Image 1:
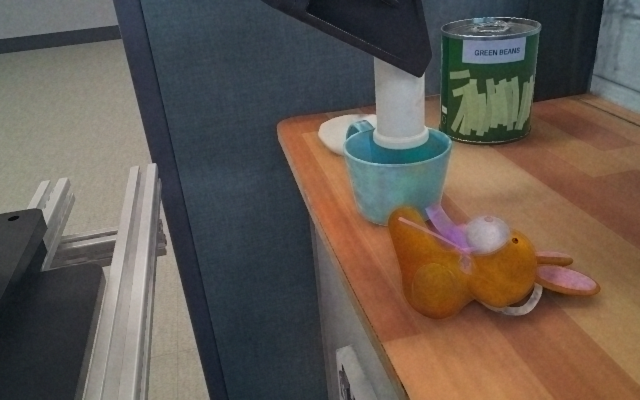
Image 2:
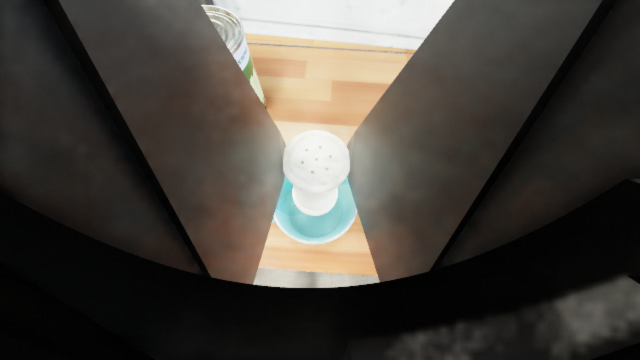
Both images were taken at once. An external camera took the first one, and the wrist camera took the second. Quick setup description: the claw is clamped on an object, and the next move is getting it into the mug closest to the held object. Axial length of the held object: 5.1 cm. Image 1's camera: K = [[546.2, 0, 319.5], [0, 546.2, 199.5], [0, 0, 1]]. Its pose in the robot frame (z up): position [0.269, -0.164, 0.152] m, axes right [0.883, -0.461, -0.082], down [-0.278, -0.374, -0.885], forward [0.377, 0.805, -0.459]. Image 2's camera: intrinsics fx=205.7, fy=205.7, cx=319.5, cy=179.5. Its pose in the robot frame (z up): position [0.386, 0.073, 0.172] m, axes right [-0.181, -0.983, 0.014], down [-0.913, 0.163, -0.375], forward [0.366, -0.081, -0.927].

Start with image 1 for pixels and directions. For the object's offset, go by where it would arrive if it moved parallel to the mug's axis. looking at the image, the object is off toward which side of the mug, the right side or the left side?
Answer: the right side
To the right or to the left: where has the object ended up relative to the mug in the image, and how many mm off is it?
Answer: To the right, 2.2 mm
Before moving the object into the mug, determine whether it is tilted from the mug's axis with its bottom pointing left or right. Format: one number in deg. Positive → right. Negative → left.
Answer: 0
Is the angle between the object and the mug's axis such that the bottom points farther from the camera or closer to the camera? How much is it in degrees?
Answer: 1° farther
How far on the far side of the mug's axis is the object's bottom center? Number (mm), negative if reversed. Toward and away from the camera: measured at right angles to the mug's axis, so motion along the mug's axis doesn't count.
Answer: 0.8
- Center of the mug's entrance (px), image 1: (396, 143)
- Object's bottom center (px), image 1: (400, 139)
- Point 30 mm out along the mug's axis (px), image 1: (395, 89)
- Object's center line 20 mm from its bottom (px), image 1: (400, 103)
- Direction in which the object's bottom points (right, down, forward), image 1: [0.09, 0.87, 0.48]
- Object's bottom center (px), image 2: (315, 193)
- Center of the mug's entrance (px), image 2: (314, 198)
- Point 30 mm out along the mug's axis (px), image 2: (314, 181)
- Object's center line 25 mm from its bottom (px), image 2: (315, 180)
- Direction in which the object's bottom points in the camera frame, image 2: [-0.03, 0.36, 0.93]
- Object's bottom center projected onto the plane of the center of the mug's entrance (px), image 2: (315, 194)
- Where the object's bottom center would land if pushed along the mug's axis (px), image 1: (400, 142)
